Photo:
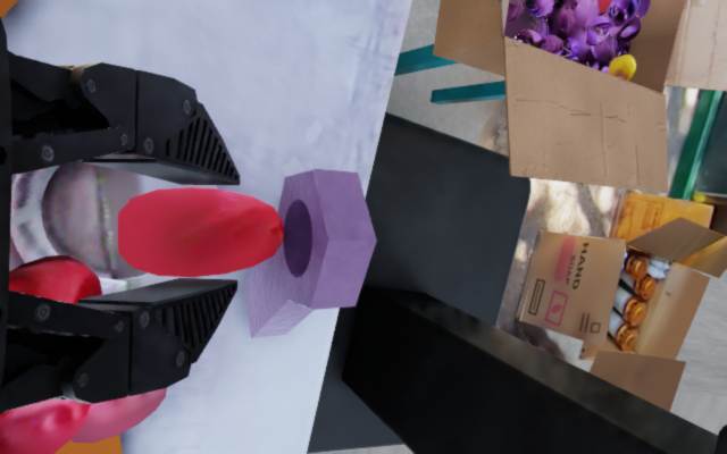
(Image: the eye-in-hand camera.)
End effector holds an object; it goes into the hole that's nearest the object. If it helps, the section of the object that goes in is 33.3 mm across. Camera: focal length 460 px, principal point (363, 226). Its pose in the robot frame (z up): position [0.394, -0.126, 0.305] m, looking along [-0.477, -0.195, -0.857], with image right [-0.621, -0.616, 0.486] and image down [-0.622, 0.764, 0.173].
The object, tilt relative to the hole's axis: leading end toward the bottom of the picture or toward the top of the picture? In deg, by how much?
up, 1°
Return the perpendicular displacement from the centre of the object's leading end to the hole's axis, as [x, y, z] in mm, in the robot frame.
[-0.2, 0.3, 14.9]
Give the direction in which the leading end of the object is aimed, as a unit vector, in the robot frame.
[-0.76, -0.64, 0.09]
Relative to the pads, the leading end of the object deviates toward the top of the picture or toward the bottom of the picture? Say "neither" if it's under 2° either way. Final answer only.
neither
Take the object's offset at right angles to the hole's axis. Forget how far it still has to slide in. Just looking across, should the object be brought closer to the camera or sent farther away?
closer
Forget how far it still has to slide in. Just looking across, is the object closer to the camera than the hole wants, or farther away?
farther away
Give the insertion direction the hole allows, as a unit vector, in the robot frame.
[-0.79, -0.62, 0.00]
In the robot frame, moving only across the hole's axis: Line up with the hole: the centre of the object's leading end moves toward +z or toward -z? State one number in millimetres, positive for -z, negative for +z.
-15
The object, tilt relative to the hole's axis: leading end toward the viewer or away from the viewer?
toward
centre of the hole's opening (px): (296, 238)
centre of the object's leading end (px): (282, 231)
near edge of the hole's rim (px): (312, 238)
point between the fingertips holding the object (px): (210, 231)
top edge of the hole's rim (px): (297, 198)
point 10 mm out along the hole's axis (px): (274, 238)
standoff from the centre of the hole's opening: 2 mm
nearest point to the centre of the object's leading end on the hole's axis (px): (293, 238)
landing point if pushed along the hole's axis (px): (285, 231)
